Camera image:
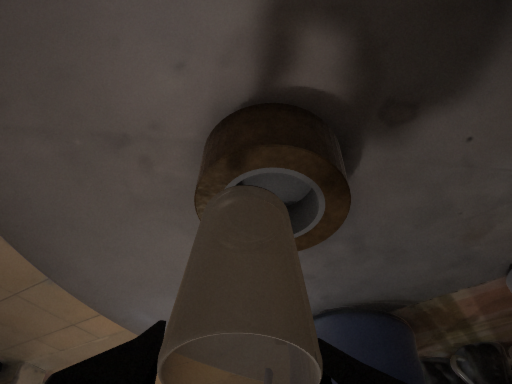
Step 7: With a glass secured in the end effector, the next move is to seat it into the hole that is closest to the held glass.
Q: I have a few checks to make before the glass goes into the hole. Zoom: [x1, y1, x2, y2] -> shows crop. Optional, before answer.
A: [100, 84, 400, 384]
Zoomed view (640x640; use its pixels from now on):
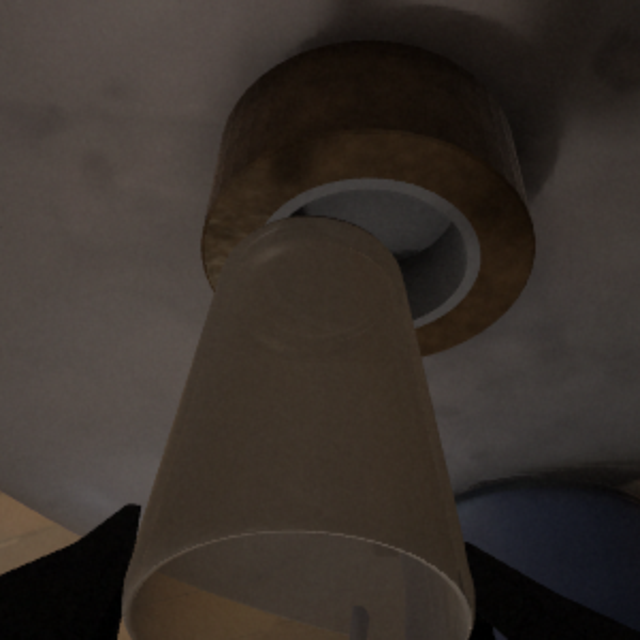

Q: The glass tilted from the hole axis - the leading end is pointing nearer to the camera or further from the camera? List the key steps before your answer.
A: Leading end at (311,284)
50 mm back along its center line: (306,418)
If it were straight, that would be at (303,433)
The difference has a component of 13.2 px nearer to the camera
At about 2.25 px/mm, that's 13.2 / 2.25 = 5.9 mm
Its tail end leans asin(5.9 / 50) = 7° that way, so its leading end points further from the camera
Final answer: further

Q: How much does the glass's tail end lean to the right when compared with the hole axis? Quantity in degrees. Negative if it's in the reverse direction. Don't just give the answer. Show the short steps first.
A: Leading end at (311,284)
50 mm back along its center line: (306,418)
If it were straight, that would be at (303,433)
The difference has a component of 3.4 px to the right
At about 4.06 px/mm, that's 3.4 / 4.06 = 0.8 mm
Its tail end leans asin(0.8 / 50) = 1° that way, so its leading end points to the left
Final answer: 1

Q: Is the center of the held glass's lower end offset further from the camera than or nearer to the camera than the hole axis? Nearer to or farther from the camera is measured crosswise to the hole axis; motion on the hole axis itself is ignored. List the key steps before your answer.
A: Leading end at (311,284), hole at (367,264)
Gap along the axis ≈ 4.7 mm
Pushed straight in, it lands at (312,273)
Its miss has a component of 9.4 px further from the camera
Scale that way ≈ 2.33 px/mm
Offset = 9.4 / 2.33 = 4.0 mm
Final answer: further

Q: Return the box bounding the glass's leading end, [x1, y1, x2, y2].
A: [223, 212, 400, 347]

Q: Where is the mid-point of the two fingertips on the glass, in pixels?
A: (297,549)

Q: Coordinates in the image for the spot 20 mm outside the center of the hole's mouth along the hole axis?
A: (367,316)
